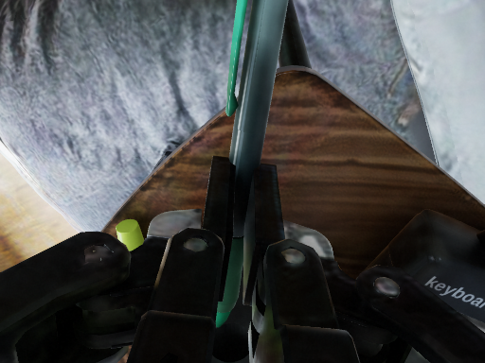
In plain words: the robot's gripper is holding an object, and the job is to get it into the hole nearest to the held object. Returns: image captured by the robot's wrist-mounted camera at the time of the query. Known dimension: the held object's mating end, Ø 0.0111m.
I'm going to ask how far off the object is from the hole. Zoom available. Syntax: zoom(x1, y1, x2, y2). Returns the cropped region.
zoom(180, 253, 290, 363)
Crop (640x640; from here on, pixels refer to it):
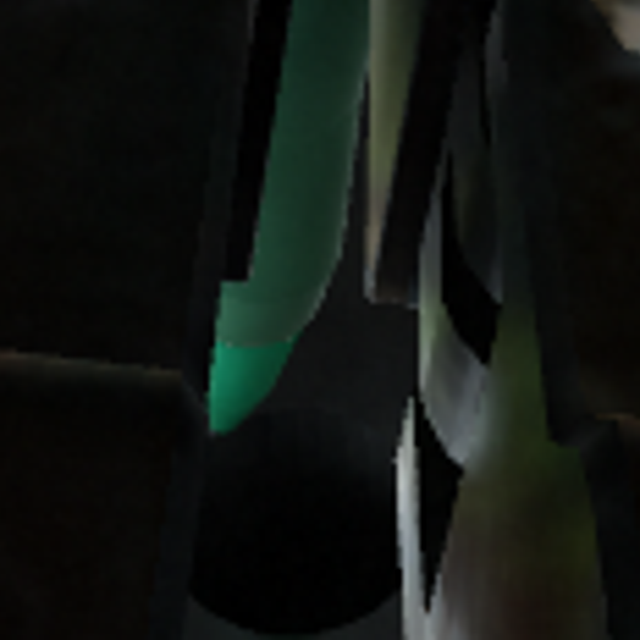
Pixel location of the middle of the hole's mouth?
[295, 517]
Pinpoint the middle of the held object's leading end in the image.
[221, 421]
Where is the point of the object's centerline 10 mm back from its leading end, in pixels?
[239, 312]
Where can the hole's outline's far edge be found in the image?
[286, 409]
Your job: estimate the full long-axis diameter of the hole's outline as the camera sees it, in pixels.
265 px
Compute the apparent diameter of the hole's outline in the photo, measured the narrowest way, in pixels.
225 px
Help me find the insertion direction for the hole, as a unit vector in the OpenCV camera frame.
[0.02, 0.84, 0.55]
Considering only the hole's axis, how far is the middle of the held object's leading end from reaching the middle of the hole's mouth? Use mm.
2 mm
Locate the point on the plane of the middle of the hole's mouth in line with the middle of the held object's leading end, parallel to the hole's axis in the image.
[223, 445]
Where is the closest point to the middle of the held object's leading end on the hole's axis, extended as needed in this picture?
[293, 492]
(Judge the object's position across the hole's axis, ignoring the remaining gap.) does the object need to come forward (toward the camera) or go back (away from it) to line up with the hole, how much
forward, 6 mm
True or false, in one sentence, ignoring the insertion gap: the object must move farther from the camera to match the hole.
False, it must not move farther from the camera.
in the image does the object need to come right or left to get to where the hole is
right
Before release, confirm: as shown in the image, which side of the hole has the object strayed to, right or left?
Left
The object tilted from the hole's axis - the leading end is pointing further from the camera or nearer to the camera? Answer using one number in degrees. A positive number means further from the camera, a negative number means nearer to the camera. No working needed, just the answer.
-1
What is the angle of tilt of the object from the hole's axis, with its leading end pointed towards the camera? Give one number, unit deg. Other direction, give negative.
+1
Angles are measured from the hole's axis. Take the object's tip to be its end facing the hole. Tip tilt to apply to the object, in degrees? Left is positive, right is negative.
-9°
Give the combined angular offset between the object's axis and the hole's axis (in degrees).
9°
